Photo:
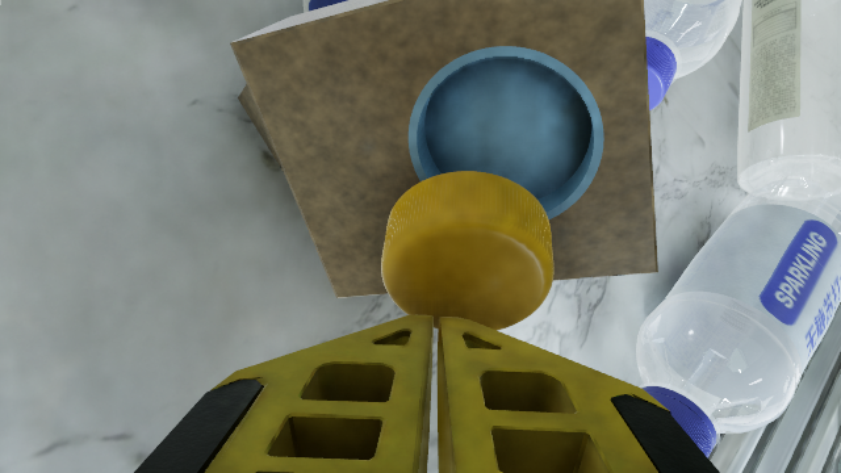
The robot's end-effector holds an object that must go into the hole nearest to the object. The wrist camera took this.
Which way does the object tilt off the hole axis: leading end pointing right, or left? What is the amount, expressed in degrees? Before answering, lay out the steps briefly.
Leading end at [467, 236]
10 mm back along its center line: [466, 275]
If it were straight, that would be at [459, 267]
The difference has a component of 8.5 px right
At about 5.83 px/mm, that's 8.5 / 5.83 = 1.5 mm
Its rear end leans asin(1.5 / 10) = 9° that way, so its leading end points left
Answer: Left, 9°
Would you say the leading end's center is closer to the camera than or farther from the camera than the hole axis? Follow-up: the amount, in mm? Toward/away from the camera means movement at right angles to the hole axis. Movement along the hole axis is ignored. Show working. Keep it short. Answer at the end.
Leading end at [467, 236], hole at [502, 146]
Gap along the axis ≈ 10.1 mm
Pushed straight in, it lands at [474, 210]
Its miss has a component of 69.0 px farther from the camera
Scale that way ≈ 4.64 px/mm
Offset = 69.0 / 4.64 = 14.9 mm
Answer: Farther, 14.9 mm
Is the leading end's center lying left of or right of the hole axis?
Left
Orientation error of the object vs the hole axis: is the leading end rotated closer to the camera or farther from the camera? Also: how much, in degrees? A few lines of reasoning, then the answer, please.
Leading end at [467, 236]
10 mm back along its center line: [466, 275]
If it were straight, that would be at [459, 267]
The difference has a component of 6.9 px farther from the camera
At about 4.66 px/mm, that's 6.9 / 4.66 = 1.5 mm
Its rear end leans asin(1.5 / 10) = 9° that way, so its leading end points closer to the camera
Answer: Closer, 9°
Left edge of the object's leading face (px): [387, 225]
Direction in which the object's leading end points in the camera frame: [0.09, -0.67, 0.74]
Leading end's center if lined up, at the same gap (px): [496, 168]
